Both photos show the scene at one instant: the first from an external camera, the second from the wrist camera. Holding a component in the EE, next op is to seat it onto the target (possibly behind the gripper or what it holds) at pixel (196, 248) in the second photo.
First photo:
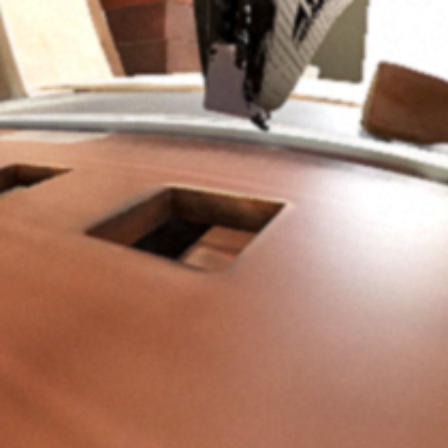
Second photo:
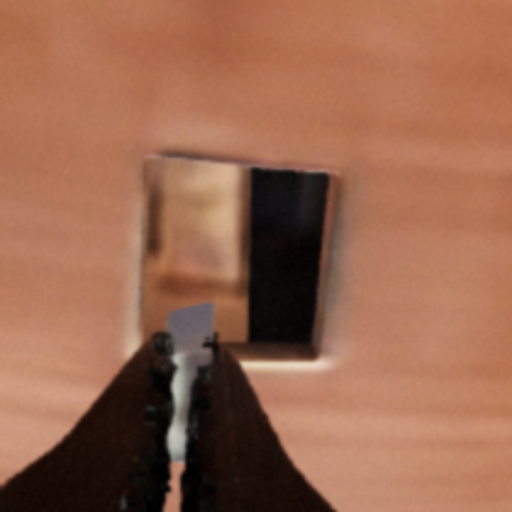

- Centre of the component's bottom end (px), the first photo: [238, 116]
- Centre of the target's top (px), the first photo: [218, 264]
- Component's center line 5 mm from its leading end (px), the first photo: [242, 91]
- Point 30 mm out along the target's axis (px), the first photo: [220, 119]
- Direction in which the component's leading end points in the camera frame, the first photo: [-0.13, 0.94, 0.32]
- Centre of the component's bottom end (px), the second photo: [187, 354]
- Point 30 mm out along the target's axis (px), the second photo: [191, 304]
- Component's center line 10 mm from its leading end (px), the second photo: [182, 398]
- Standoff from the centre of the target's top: 29.9 mm
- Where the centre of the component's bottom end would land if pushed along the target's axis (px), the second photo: [193, 289]
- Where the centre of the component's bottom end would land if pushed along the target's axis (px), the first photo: [233, 249]
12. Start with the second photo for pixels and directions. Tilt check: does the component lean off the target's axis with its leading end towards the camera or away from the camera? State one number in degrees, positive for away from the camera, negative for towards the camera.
-12
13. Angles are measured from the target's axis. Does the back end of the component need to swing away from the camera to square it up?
No
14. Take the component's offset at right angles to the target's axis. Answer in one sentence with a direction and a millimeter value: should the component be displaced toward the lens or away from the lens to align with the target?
It should be displaced 7.7 mm toward the lens.
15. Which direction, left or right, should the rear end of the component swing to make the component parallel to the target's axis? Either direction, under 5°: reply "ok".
ok
